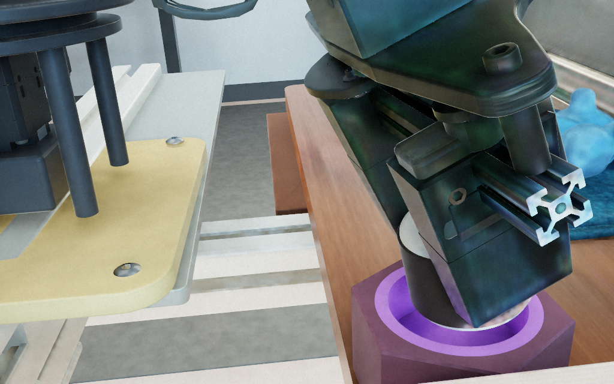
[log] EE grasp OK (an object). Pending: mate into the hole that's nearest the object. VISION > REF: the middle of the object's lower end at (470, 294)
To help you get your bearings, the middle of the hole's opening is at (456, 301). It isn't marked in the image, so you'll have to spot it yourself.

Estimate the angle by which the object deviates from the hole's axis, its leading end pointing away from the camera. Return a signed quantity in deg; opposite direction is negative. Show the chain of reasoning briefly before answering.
If it were straight, the object would be seen about 56° from end-on
It's seen about 51° from end-on
Its rear end leans 56 - 51 = 5° nearer to the camera, so its leading end points further from the camera
Final answer: 5
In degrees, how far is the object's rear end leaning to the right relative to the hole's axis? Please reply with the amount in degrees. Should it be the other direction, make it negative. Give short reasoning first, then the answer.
Leading end at (470, 294)
10 mm back along its center line: (466, 264)
If it were straight, that would be at (473, 262)
The difference has a component of 6.9 px to the left
At about 3.93 px/mm, that's 6.9 / 3.93 = 1.8 mm
Its rear end leans asin(1.8 / 10) = 10° that way, so its leading end points to the right
Final answer: -10
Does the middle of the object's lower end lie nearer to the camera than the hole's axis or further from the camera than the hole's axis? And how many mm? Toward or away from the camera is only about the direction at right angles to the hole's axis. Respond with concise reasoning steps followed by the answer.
Leading end at (470, 294), hole at (456, 301)
Gap along the axis ≈ 4.1 mm
Pushed straight in, it lands at (469, 306)
Its miss has a component of 3.5 px nearer to the camera
Scale that way ≈ 2.09 px/mm
Offset = 3.5 / 2.09 = 1.7 mm
Final answer: 1.7 mm nearer
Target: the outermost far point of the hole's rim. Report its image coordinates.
(459, 266)
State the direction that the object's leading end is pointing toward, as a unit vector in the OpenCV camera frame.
[0.25, 0.86, 0.44]
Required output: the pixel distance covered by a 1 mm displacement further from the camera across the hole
2.1
